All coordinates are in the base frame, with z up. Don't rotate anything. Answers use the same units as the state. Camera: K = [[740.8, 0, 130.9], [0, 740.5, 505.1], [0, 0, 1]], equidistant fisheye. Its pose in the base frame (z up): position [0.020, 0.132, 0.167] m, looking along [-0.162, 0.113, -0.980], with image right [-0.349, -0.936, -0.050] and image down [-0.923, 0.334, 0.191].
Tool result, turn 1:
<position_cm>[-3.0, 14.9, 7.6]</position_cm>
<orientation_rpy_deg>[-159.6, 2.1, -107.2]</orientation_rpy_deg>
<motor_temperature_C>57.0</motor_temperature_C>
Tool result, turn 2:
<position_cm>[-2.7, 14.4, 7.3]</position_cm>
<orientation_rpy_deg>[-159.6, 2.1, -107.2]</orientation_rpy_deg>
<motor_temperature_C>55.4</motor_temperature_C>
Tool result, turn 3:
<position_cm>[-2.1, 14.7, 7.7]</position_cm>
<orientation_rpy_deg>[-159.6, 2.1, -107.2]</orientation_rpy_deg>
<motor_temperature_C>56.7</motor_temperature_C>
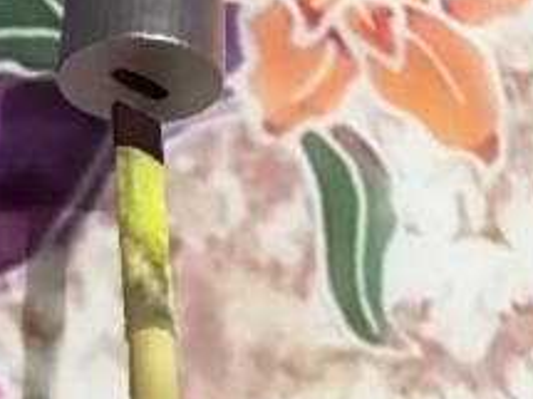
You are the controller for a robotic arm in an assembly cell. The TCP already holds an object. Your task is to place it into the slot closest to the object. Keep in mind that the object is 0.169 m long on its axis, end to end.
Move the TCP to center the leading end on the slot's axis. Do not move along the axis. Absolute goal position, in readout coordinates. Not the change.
[-2.0, 14.6, 8.3]

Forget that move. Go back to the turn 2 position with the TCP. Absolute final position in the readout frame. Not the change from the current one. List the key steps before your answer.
Now at [-2.1, 14.7, 7.7]
Move by [-0.6, -0.3, -0.4]
x: -2.1 - 0.6 = -2.7
y: 14.7 - 0.3 = 14.4
z: 7.7 - 0.4 = 7.3
Final answer: [-2.7, 14.4, 7.3]
